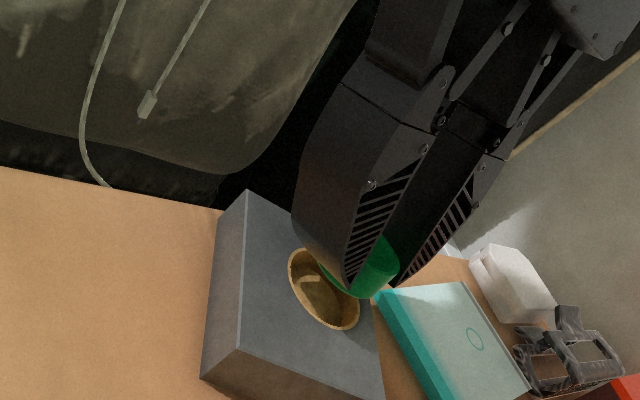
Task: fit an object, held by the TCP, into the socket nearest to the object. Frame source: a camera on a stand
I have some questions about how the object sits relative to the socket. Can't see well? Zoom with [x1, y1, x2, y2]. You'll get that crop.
[240, 170, 400, 330]
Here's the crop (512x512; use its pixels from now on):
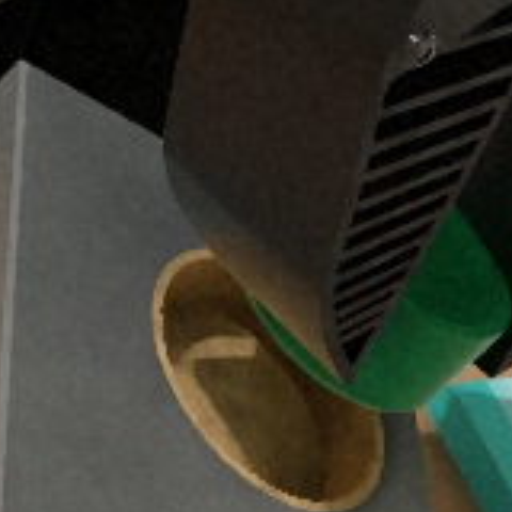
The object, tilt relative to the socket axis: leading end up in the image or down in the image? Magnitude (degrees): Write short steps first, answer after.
Leading end at [332, 316]
10 mm back along its center line: [384, 262]
If it were straight, that would be at [389, 270]
The difference has a component of 8.7 px up in the image
At about 8.59 px/mm, that's 8.7 / 8.59 = 1.0 mm
Its rear end leans asin(1.0 / 10) = 6° that way, so its leading end points down in the image
Answer: down, 6°
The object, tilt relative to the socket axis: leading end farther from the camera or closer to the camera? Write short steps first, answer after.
If it were straight, the object would be seen about 59° from end-on
It's seen about 62° from end-on
Its rear end leans 62 - 59 = 3° farther from the camera, so its leading end points closer to the camera
Answer: closer
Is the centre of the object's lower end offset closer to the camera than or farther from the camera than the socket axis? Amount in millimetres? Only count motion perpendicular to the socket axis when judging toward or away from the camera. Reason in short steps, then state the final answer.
Leading end at [332, 316], socket at [272, 375]
Gap along the axis ≈ 4.7 mm
Pushed straight in, it lands at [306, 337]
Its miss has a component of 50.1 px farther from the camera
Scale that way ≈ 4.63 px/mm
Offset = 50.1 / 4.63 = 10.8 mm
Answer: farther, 10.8 mm
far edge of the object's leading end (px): [377, 281]
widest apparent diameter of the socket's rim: 283 px
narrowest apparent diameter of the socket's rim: 157 px
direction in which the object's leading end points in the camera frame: [-0.60, 0.68, 0.42]
